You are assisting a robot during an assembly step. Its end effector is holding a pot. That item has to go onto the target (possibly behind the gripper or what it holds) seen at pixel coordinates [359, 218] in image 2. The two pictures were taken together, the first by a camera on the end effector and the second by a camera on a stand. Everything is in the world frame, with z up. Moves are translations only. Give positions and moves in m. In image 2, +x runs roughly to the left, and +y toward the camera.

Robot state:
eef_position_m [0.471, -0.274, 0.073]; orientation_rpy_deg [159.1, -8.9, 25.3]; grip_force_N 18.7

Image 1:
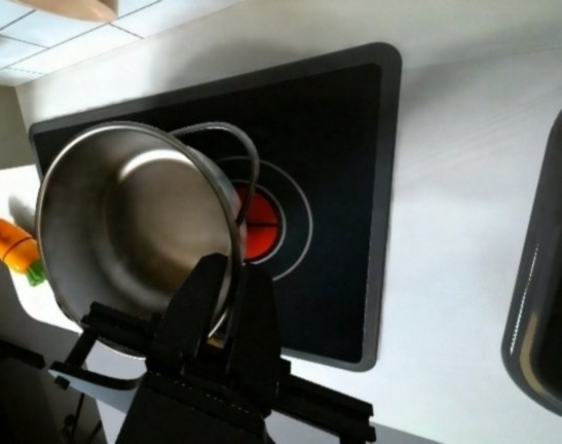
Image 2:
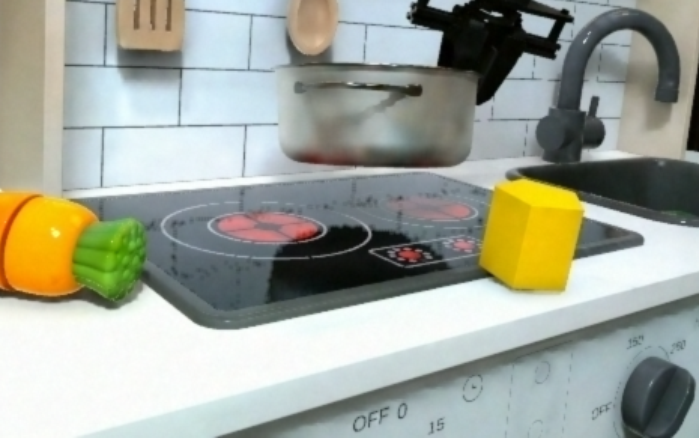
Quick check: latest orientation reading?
[159.1, -8.9, 25.3]
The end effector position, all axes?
[0.471, -0.274, 0.073]
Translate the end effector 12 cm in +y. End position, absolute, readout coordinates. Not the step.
[0.471, -0.154, 0.073]
